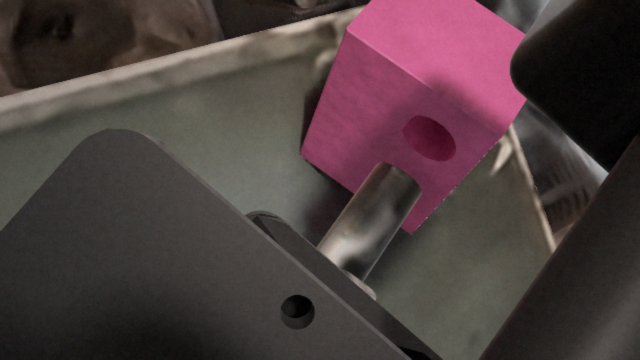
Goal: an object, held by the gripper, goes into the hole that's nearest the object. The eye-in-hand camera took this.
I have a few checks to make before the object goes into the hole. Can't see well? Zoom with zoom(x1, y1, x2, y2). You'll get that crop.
zoom(310, 80, 520, 290)
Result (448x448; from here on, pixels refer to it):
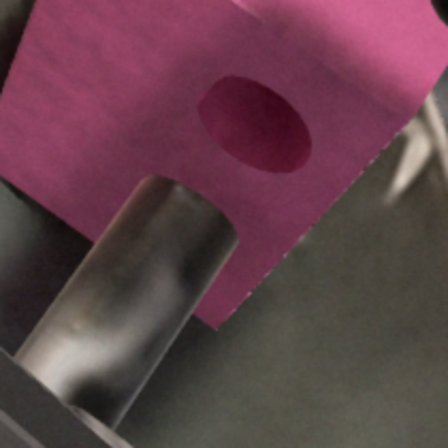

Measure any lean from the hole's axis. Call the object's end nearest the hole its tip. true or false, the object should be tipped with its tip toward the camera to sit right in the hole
false

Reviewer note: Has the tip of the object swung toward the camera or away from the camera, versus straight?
The tip has swung 9° toward the camera.

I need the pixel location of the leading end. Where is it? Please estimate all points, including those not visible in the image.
(189, 210)

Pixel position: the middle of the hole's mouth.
(253, 125)

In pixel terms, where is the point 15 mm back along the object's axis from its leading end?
(130, 295)

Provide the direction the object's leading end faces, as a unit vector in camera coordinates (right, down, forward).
[0.57, -0.76, 0.32]

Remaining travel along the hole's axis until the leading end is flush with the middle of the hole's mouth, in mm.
18.0 mm

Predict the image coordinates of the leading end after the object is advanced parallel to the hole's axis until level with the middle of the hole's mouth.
(252, 123)
